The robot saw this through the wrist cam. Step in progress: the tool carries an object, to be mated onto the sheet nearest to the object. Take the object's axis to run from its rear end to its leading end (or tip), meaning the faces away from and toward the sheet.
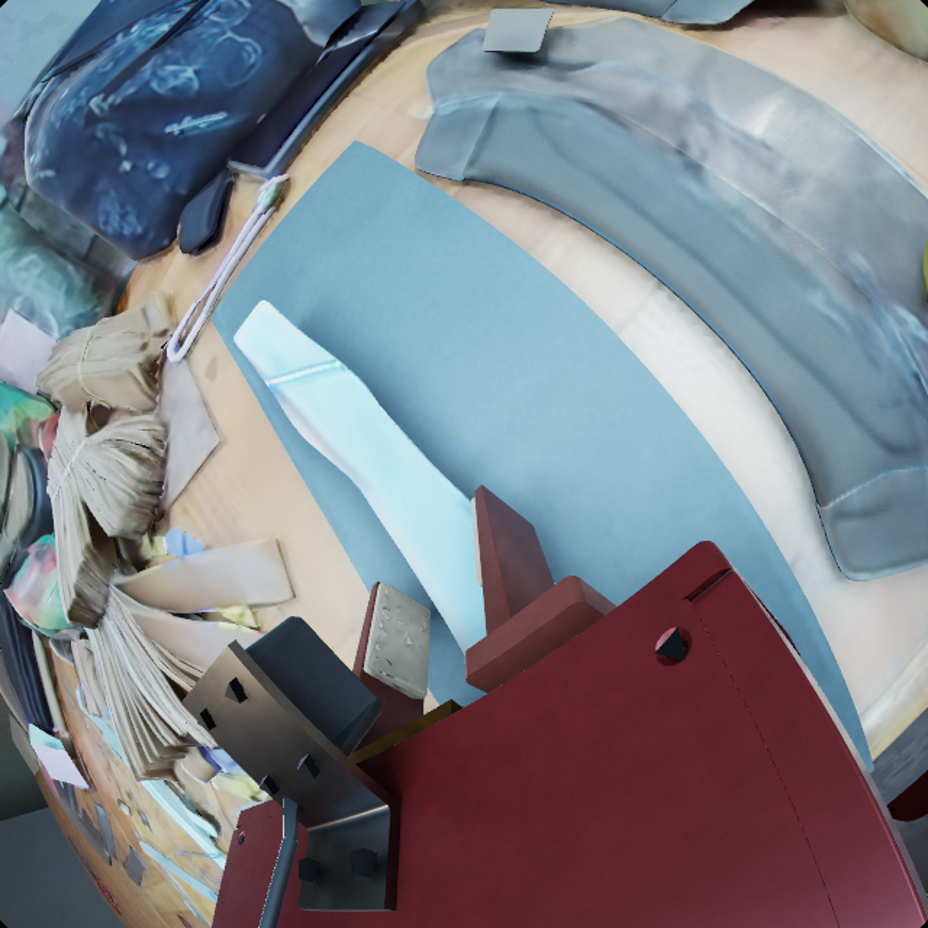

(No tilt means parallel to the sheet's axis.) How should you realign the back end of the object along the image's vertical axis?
Tilt it up
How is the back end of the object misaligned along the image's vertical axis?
Tilted down
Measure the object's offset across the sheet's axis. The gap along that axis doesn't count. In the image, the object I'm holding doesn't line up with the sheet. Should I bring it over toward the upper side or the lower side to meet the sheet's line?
upper
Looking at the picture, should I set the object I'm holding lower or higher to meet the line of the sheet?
higher
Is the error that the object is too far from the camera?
Yes
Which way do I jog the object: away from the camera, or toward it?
toward
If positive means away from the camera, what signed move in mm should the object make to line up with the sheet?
-12.1 mm
